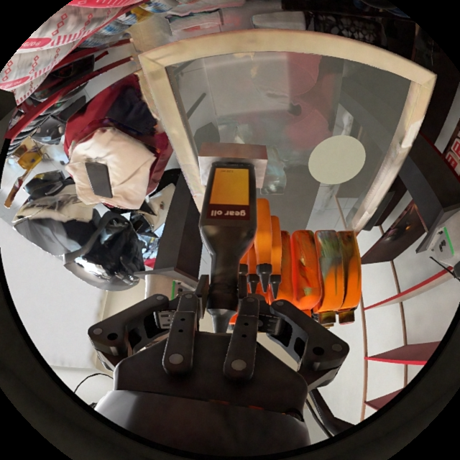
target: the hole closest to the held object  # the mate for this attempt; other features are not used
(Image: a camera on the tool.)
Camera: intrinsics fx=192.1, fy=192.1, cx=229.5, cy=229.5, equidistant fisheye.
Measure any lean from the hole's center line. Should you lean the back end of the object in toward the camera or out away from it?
away
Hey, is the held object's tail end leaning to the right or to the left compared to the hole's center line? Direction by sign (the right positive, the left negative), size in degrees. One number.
0
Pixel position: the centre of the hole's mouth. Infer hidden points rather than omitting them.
[232, 172]
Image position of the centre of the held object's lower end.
[232, 174]
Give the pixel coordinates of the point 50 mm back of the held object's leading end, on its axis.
[230, 201]
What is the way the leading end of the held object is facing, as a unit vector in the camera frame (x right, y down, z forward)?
[0.06, -0.82, 0.57]
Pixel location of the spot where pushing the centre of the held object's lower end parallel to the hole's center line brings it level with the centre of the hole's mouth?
[232, 172]
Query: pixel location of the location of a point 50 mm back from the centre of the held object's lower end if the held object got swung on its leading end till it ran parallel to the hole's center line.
[230, 203]
